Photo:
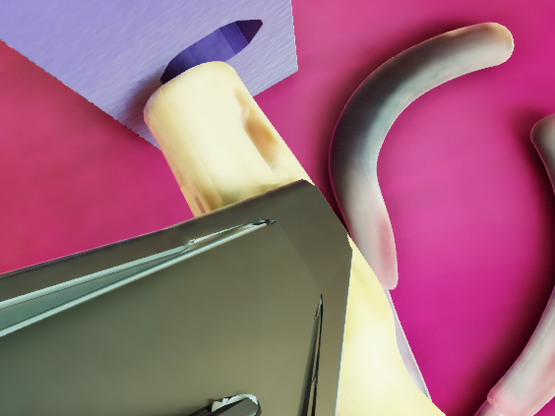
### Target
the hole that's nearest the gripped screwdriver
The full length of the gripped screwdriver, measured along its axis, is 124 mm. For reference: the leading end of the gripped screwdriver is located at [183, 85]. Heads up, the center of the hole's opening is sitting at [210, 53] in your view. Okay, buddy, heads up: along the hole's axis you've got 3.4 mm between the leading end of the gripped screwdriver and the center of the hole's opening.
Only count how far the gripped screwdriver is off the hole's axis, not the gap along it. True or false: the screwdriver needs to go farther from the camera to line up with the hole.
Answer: True
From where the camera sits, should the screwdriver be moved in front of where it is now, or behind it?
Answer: behind
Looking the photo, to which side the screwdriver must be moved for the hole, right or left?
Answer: Right
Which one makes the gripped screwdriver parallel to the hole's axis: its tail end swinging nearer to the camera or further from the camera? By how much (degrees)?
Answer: 0.7 degrees nearer
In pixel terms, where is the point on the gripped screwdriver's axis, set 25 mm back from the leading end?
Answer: [259, 212]
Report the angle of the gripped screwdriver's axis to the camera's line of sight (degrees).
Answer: 75.2
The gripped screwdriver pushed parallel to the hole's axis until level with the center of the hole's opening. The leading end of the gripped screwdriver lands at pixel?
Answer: [173, 69]
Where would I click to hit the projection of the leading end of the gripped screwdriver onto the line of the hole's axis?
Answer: [220, 68]
